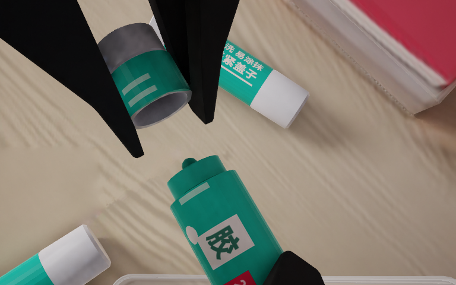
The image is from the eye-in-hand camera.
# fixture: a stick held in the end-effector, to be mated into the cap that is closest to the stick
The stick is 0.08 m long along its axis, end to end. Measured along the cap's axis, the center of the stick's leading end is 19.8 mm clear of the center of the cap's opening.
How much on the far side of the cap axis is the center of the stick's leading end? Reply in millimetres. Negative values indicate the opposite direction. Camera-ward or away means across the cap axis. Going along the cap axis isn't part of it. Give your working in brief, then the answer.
Leading end at x=186, y=158, cap at x=160, y=109
Gap along the axis ≈ 19.8 mm
Pushed straight in, it lands at x=158, y=110
Its miss has a component of 0.4 px to the near side
Scale that way ≈ 0.95 px/mm
Offset = 0.4 / 0.95 = 0.4 mm
So: -0.4

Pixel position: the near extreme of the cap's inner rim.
x=155, y=100

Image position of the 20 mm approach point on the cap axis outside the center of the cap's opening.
x=188, y=158

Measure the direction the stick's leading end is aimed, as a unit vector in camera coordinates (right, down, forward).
[-0.50, -0.83, 0.23]

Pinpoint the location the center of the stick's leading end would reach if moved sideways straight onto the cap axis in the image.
x=187, y=158
